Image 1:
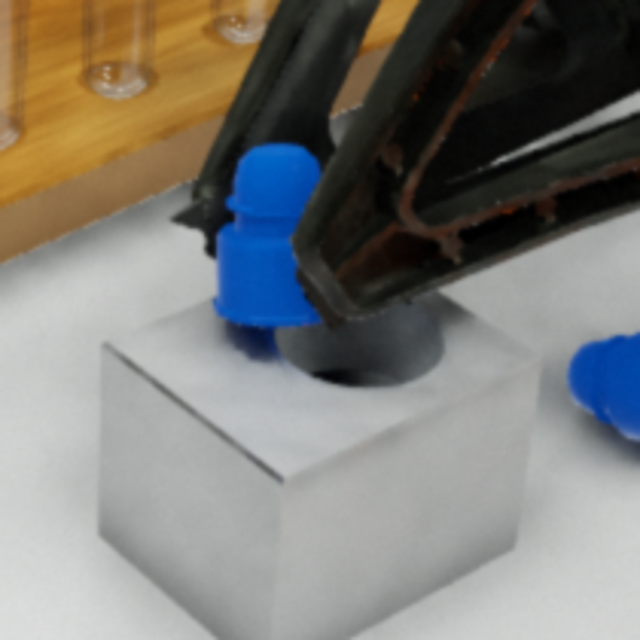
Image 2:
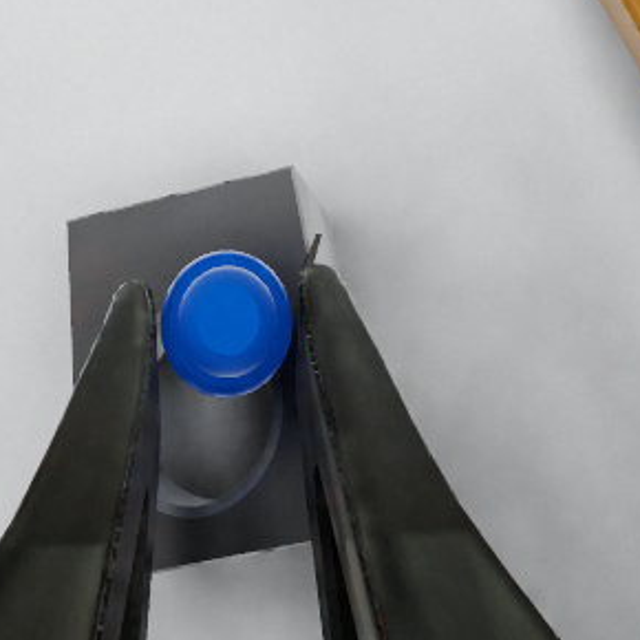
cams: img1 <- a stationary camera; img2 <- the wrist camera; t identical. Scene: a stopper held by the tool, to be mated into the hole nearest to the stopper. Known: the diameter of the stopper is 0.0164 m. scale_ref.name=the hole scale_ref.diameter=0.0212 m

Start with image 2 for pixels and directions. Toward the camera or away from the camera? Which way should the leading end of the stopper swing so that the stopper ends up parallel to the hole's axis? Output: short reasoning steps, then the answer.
Leading end at (225, 322)
20 mm back along its center line: (228, 319)
If it were straight, that would be at (176, 301)
The difference has a component of 51.7 px toward the camera
At about 9.0 px/mm, that's 51.7 / 9.0 = 5.7 mm
Its rear end leans asin(5.7 / 20) = 17° that way, so its leading end points away from the camera
=> toward
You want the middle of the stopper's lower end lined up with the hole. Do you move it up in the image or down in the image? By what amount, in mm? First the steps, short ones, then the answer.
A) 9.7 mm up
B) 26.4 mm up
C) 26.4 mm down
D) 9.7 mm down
Leading end at (225, 322), hole at (192, 403)
Gap along the axis ≈ 4.0 mm
Pushed straight in, it lands at (233, 325)
Its miss has a component of 85.4 px up in the image
Scale that way ≈ 8.84 px/mm
Offset = 85.4 / 8.84 = 9.7 mm
=> D
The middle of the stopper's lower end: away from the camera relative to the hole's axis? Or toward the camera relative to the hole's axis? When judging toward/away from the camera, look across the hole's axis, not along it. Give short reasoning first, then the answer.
Image 2: leading end at (225, 322), hole at (192, 403)
Image 1: leading end at (279, 307), hole at (359, 339)
Let g be the gap along the axis, d the offset away from image 2's camera, and s the offset downward in image 2
s ≈ -9.7 mm
In image 2 it looks -3.2 mm out along the axis: 0.3 g + 0.95 d + 0.13 s = -3.2
In image 1 it looks 2.9 mm out along the axis: 0.83 g - 0.51 d + 0.21 s = 2.9
Solving: g = 3.9 mm, d = -3.3 mm
=> toward
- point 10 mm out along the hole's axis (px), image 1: (365, 271)
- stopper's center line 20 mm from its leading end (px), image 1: (278, 150)
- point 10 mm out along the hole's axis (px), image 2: (166, 400)
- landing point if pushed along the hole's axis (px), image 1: (278, 334)
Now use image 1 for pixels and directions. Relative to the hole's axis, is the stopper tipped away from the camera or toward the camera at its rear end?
away
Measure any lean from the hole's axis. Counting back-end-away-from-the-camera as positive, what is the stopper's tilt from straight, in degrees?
16 degrees
